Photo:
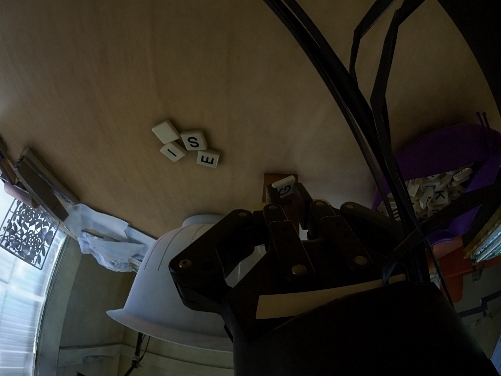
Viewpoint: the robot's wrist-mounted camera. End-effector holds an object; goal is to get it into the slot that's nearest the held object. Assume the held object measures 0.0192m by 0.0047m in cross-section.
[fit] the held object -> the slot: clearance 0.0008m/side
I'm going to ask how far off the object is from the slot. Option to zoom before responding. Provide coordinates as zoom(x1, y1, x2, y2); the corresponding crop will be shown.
zoom(240, 160, 340, 260)
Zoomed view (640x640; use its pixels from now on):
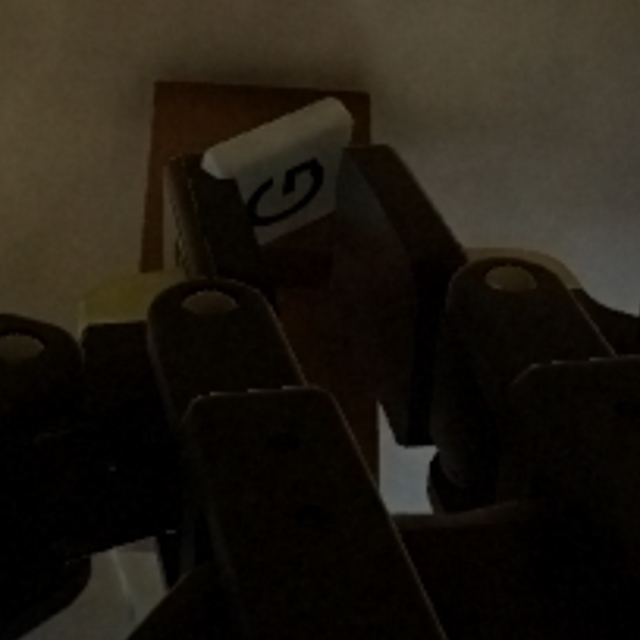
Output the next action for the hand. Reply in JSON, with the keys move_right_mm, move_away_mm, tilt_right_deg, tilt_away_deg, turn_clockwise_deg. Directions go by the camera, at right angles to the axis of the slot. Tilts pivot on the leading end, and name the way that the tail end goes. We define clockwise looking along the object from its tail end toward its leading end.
{"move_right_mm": -0.4, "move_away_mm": 0.0, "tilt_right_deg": 1, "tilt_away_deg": -1, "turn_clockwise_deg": 32}
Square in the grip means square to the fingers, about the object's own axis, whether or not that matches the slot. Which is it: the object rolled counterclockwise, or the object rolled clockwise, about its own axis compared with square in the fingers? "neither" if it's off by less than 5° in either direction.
Counterclockwise
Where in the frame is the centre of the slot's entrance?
(260, 265)
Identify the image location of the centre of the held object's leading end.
(269, 227)
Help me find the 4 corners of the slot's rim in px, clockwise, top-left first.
(184, 241), (336, 251), (336, 290), (182, 281)
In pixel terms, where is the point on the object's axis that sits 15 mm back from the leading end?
(277, 154)
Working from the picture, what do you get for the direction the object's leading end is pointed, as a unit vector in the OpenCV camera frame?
[0.05, 0.61, 0.79]
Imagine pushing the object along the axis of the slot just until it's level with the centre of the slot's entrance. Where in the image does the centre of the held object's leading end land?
(263, 266)
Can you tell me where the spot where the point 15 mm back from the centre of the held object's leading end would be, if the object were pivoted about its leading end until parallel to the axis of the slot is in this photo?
(279, 156)
